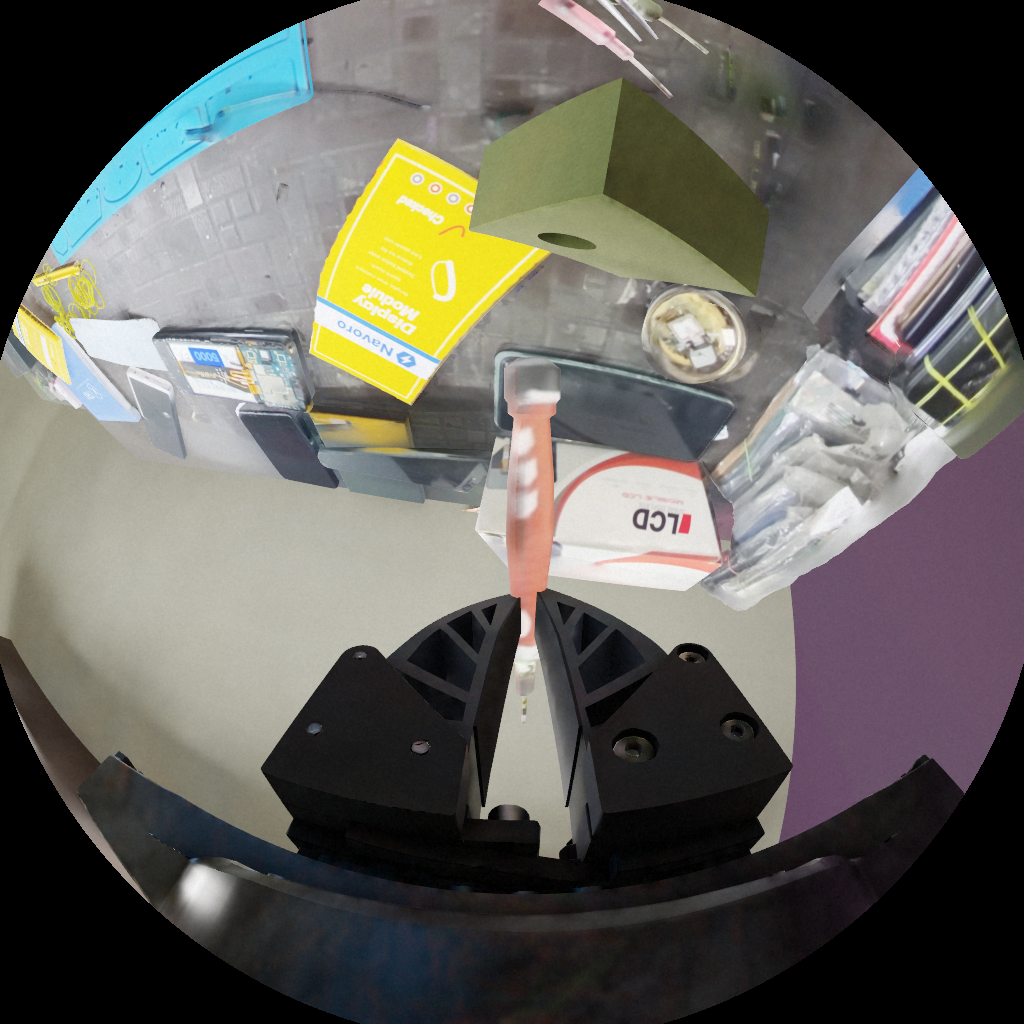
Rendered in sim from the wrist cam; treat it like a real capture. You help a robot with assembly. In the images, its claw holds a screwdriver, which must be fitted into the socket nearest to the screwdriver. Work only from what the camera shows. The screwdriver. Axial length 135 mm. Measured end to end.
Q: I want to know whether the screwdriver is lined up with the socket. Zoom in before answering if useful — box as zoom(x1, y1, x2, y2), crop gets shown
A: zoom(260, 100, 750, 590)
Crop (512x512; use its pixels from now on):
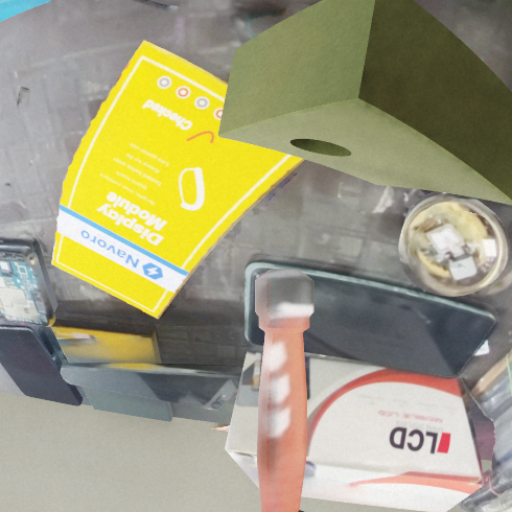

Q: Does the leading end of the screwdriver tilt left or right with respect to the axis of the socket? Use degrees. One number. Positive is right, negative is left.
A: -10

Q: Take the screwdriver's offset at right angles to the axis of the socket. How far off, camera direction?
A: 3.6 mm too close to the camera.

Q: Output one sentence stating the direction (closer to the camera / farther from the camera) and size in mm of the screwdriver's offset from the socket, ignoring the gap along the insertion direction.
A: The screwdriver is 3.6 mm closer to the camera.

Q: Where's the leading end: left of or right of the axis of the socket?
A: Left

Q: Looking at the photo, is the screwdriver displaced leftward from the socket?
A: Yes

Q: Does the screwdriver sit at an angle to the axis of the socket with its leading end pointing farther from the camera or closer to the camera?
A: Farther

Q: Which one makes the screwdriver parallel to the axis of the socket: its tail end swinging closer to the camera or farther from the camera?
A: Farther
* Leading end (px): (284, 270)
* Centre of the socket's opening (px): (320, 147)
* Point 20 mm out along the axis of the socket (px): (307, 218)
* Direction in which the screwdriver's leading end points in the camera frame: [0.01, -0.95, -0.32]

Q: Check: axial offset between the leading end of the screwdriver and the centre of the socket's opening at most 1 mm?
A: No
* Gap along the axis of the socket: 34.7 mm
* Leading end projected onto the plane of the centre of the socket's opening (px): (308, 142)
